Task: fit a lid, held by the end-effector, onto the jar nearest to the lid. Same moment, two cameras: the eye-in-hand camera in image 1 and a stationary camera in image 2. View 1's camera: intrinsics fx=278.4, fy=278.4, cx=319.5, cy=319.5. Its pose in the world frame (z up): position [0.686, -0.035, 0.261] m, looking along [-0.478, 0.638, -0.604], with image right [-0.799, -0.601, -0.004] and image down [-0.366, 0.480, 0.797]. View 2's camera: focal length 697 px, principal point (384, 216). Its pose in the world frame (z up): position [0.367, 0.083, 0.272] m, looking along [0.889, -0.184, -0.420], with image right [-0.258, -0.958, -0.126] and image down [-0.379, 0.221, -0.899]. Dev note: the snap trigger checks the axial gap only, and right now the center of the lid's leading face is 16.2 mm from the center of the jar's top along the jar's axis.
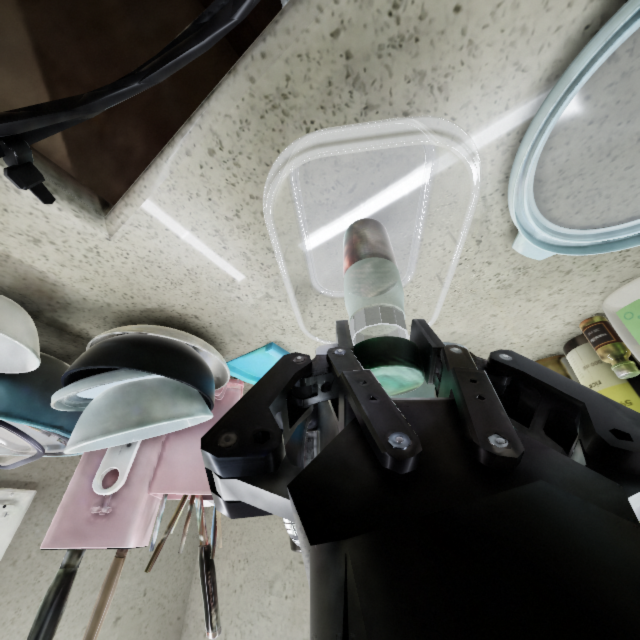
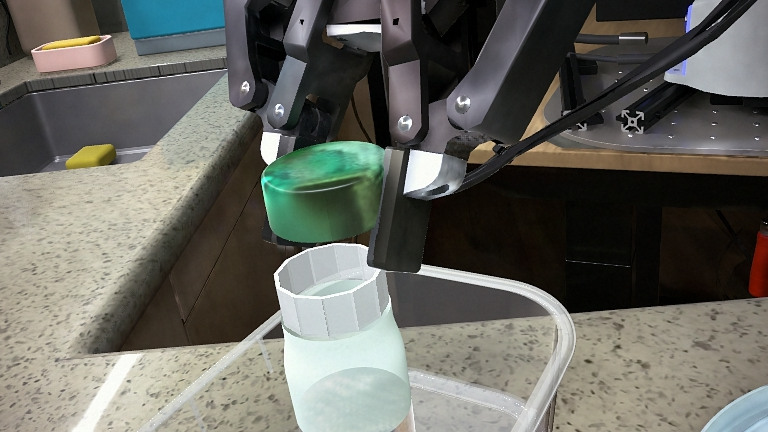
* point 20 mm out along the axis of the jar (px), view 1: (383, 368)
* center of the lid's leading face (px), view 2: (333, 213)
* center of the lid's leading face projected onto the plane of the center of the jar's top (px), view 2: (340, 256)
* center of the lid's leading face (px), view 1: (382, 355)
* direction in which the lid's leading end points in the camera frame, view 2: [0.13, 0.90, 0.42]
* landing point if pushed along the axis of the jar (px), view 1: (378, 332)
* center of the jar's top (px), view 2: (328, 269)
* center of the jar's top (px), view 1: (379, 339)
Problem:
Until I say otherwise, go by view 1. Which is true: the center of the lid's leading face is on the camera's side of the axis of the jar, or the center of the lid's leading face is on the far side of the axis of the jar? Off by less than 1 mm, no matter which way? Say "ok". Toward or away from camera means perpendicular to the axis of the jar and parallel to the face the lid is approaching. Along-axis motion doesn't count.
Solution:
camera's side
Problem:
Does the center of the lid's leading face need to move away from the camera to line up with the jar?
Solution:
yes
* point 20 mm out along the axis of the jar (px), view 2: (318, 213)
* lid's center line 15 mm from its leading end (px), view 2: (325, 170)
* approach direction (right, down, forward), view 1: [0.00, -0.80, 0.60]
